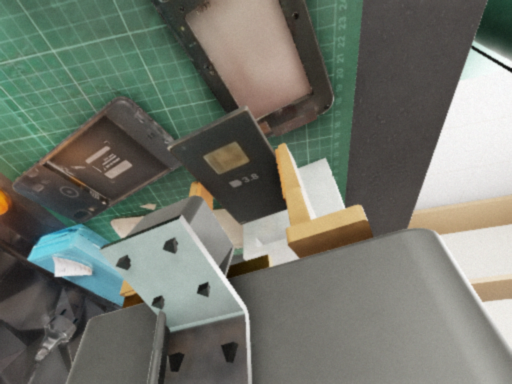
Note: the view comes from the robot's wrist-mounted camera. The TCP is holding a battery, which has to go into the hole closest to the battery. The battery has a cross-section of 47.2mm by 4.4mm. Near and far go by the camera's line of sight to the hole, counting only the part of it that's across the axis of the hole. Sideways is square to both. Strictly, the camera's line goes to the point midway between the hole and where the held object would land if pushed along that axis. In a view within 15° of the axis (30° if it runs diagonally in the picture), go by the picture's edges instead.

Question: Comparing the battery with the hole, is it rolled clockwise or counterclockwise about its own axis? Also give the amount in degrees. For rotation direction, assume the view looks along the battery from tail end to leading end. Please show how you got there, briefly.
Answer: Across its leading end, its midline runs from [240, 223] to [303, 202]
Matched to the hole, that would run from [240, 223] to [303, 201]
So it's rolled about 1° clockwise
So: Clockwise, 1 deg

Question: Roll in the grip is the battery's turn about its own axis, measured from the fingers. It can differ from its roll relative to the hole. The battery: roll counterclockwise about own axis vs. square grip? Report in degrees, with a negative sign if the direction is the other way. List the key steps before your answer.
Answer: Across its leading end, its midline runs from [240, 223] to [303, 202]
Square in the fingers, that would run from [240, 223] to [303, 201]
So it's rolled about 1° clockwise
So: -1
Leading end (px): [270, 213]
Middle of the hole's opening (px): [286, 232]
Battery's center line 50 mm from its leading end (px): [232, 163]
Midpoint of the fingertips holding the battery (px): [241, 172]
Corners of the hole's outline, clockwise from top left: [256, 237], [318, 217], [321, 227], [256, 247]
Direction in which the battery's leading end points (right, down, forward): [0.46, 0.60, 0.66]
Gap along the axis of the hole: 30.8 mm
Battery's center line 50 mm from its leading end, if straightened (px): [232, 163]
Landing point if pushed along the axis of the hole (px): [287, 235]
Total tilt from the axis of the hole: 1 deg
